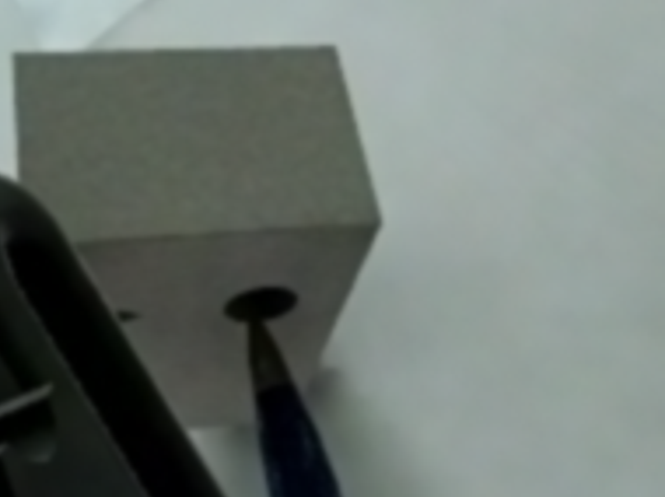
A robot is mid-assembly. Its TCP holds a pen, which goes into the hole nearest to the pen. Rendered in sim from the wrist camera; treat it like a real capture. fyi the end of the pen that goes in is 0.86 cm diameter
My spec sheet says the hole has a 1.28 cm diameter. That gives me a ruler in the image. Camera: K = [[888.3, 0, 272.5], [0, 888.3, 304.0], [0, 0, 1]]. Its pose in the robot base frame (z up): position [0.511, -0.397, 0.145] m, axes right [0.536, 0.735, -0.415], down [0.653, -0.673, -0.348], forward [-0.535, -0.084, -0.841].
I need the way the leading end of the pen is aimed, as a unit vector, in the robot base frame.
[-0.93, 0.37, 0.10]
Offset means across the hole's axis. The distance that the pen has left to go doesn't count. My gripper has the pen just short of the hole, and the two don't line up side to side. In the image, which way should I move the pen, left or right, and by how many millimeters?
Right, 2 mm
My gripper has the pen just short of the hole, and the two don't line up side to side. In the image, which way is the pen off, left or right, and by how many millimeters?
Left, 2 mm
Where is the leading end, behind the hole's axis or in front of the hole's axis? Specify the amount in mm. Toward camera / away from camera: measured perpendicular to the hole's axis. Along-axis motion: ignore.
behind, 4 mm
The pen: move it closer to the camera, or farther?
Closer
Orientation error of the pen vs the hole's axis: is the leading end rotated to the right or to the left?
left
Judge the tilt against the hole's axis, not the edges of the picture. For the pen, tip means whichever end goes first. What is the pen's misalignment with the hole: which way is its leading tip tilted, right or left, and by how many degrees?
Left, 6 degrees
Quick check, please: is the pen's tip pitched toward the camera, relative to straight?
Yes
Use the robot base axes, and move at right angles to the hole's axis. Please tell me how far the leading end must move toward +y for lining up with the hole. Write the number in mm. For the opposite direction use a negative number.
+3
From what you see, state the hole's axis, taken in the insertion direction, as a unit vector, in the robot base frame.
[-0.90, 0.43, 0.00]
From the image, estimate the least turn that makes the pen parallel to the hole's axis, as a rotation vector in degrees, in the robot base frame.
[-3, -5, -4]
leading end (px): (253, 317)
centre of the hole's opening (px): (261, 305)
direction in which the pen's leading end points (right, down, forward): [-0.27, -0.89, 0.38]
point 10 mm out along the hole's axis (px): (270, 358)
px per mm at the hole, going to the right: 5.8
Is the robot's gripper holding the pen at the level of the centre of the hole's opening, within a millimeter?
yes
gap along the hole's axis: 0 mm
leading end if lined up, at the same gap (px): (261, 306)
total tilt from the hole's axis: 7°
